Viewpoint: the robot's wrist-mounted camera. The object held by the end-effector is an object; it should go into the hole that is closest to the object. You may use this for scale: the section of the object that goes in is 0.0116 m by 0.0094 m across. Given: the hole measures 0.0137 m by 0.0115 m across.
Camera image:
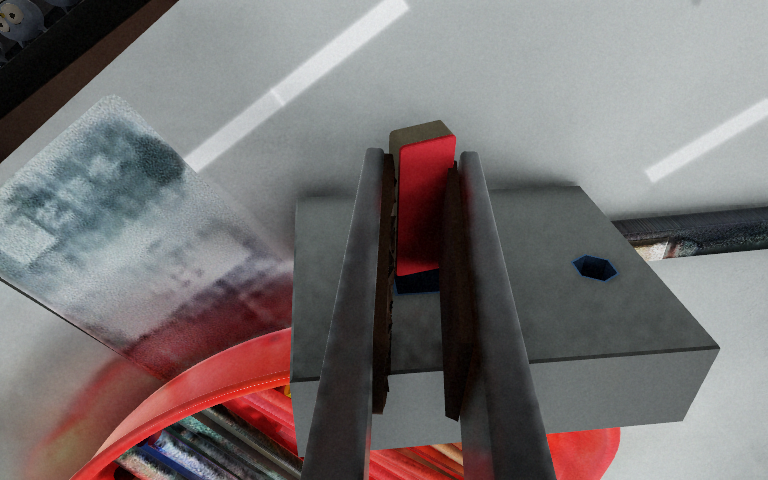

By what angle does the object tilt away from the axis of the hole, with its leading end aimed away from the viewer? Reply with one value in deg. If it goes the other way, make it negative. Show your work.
If it were straight, the object would be seen about 53° from end-on
It's seen about 54° from end-on
Its back end leans 54 - 53 = 1° away from the viewer, so its leading end points toward the viewer
So: -1
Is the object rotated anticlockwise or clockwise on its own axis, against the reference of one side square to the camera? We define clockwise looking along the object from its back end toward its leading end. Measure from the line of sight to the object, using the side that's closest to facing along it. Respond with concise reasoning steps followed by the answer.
Across its leading end, its midline runs from [391, 265] to [434, 259]
Square to the camera, that would run from [390, 261] to [436, 263]
So it's rolled about 18° anticlockwise
So: Anticlockwise
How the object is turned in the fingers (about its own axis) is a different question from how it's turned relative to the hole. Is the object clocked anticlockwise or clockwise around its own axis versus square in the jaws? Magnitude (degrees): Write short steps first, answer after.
Across its leading end, its midline runs from [391, 265] to [434, 259]
Square in the fingers, that would run from [390, 262] to [436, 263]
So it's rolled about 16° anticlockwise
So: Anticlockwise, 16 degrees
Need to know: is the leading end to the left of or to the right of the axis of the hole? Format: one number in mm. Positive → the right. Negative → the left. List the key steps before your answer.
Leading end at [413, 262], hole at [420, 278]
Gap along the axis ≈ 8.7 mm
Pushed straight in, it lands at [411, 290]
Its miss has a component of 8.4 px to the left
Scale that way ≈ 3.92 px/mm
Offset = 8.4 / 3.92 = 2.1 mm
So: -2.1
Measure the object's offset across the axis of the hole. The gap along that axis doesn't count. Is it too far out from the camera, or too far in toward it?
Too far in toward the camera, 5.2 mm.
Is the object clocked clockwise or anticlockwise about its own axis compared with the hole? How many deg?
Anticlockwise, 7 degrees
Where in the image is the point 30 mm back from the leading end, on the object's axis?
[419, 148]
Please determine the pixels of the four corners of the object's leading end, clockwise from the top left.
[386, 254], [429, 249], [441, 271], [396, 277]
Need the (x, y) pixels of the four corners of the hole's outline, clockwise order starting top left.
[391, 266], [441, 263], [451, 290], [397, 294]
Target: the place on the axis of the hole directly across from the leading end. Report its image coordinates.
[422, 250]
